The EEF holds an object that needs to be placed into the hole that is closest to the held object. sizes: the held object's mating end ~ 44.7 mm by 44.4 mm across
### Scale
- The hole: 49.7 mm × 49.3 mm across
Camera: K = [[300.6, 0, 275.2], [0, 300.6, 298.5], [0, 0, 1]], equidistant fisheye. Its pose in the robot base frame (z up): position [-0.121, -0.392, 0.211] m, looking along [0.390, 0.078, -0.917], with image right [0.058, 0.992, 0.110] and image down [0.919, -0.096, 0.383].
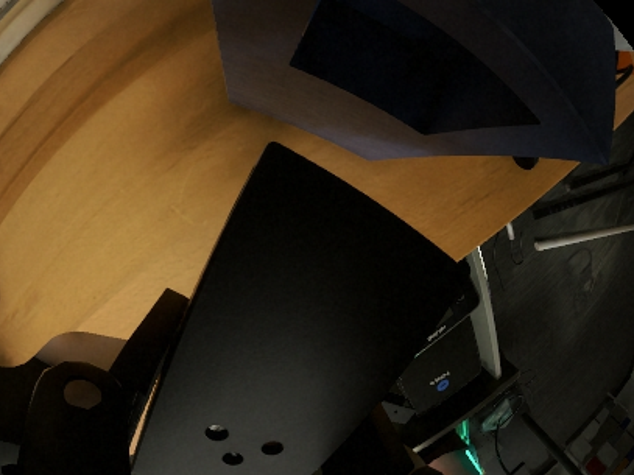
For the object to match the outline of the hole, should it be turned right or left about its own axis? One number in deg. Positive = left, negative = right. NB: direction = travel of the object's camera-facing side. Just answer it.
0
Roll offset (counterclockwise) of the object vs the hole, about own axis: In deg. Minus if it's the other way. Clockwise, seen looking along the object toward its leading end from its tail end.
0
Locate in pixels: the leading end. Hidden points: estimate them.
[350, 198]
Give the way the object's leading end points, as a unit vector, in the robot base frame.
[-0.85, 0.52, 0.03]
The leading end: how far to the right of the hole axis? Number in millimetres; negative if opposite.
0.1
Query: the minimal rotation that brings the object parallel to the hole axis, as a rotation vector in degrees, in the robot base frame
[-1, -2, 7]
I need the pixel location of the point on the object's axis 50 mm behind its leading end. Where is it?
[251, 367]
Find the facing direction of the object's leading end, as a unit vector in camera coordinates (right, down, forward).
[0.47, -0.82, -0.32]
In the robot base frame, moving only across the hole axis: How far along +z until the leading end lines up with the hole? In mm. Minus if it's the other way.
-0.8
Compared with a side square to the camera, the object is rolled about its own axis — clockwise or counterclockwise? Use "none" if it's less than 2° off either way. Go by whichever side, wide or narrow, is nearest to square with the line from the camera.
Clockwise
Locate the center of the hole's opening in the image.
[399, 77]
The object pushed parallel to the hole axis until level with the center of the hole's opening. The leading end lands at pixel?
[399, 76]
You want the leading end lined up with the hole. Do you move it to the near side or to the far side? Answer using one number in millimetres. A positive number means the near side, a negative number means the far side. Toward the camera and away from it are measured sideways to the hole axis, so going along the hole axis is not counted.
-0.8
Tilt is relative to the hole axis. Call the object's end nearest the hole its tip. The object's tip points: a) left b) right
b
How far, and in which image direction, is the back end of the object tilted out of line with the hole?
7° to the left
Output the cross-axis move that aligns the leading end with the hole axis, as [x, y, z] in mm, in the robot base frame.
[0.1, 0.2, -0.8]
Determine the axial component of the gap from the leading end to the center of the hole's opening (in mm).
34.1 mm
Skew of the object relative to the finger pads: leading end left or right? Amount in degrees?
0°
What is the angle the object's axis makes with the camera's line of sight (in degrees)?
85°
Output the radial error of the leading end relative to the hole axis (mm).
0.8 mm
